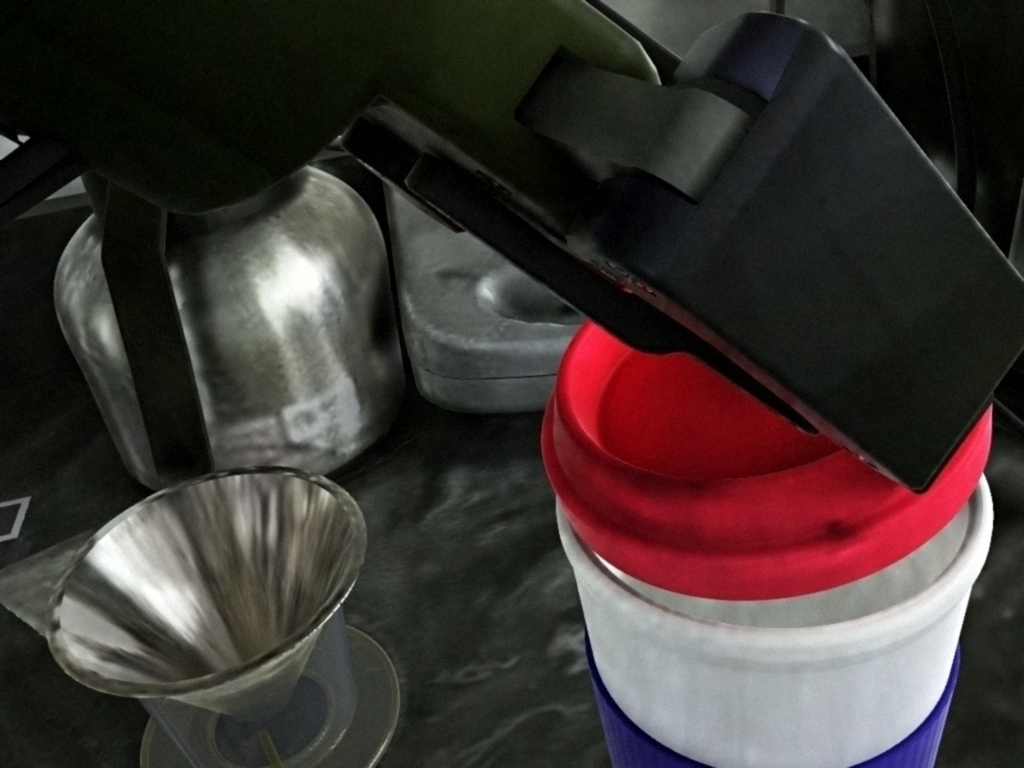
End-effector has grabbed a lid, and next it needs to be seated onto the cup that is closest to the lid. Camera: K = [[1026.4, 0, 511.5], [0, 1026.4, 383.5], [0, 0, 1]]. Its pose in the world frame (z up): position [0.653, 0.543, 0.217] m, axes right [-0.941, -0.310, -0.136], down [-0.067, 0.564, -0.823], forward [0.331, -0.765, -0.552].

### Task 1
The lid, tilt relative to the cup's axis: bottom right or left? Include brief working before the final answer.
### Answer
Bottom at (759, 430)
10 mm back along its center line: (751, 396)
If it were straight, that would be at (759, 392)
The difference has a component of 7.6 px left
At about 4.94 px/mm, that's 7.6 / 4.94 = 1.5 mm
Its rear end leans asin(1.5 / 10) = 9° that way, so its bottom points right
Final answer: right
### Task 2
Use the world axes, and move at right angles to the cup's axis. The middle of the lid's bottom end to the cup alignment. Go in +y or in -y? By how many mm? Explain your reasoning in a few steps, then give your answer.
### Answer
Move right ≈ 0.9 mm, along [-0.99, -0.12, 0.00]
Move away from the camera ≈ -6.0 mm, along [0.12, -0.99, 0.00]
y: 0.9 × -0.12 + -6.0 × -0.99 = 5.8 mm
Final answer: +y, 5.8 mm
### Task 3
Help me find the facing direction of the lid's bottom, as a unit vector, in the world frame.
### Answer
[-0.14, -0.12, -0.98]
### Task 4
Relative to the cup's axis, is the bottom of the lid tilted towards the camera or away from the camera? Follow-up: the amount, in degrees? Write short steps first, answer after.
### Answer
If it were straight, the lid would be seen about 53° from end-on
It's seen about 47° from end-on
Its rear end leans 53 - 47 = 6° towards the camera, so its bottom points away from the camera
Final answer: away, 6°
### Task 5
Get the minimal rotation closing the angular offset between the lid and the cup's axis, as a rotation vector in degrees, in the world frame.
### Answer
[7, -8, 0]
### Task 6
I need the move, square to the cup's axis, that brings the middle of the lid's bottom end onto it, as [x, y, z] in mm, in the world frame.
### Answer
[-1.6, 5.8, 0.0]
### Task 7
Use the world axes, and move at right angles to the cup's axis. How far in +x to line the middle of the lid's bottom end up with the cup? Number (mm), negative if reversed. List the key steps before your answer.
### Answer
Move right ≈ 0.9 mm, along [-0.99, -0.12, 0.00]
Move away from the camera ≈ -6.0 mm, along [0.12, -0.99, 0.00]
x: 0.9 × -0.99 + -6.0 × 0.12 = -1.6 mm
Final answer: -1.6
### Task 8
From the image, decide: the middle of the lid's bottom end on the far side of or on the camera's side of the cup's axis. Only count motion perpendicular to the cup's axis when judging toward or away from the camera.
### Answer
far side
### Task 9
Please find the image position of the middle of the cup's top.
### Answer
(763, 480)
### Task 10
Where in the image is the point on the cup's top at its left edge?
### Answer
(557, 476)
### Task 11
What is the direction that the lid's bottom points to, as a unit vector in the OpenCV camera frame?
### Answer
[0.30, 0.75, 0.59]
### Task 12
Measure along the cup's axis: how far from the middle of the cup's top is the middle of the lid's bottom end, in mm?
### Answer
8.7 mm
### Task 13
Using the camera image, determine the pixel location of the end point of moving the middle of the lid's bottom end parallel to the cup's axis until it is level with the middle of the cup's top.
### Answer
(759, 462)
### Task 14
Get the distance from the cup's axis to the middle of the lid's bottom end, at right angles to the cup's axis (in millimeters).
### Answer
6.0 mm
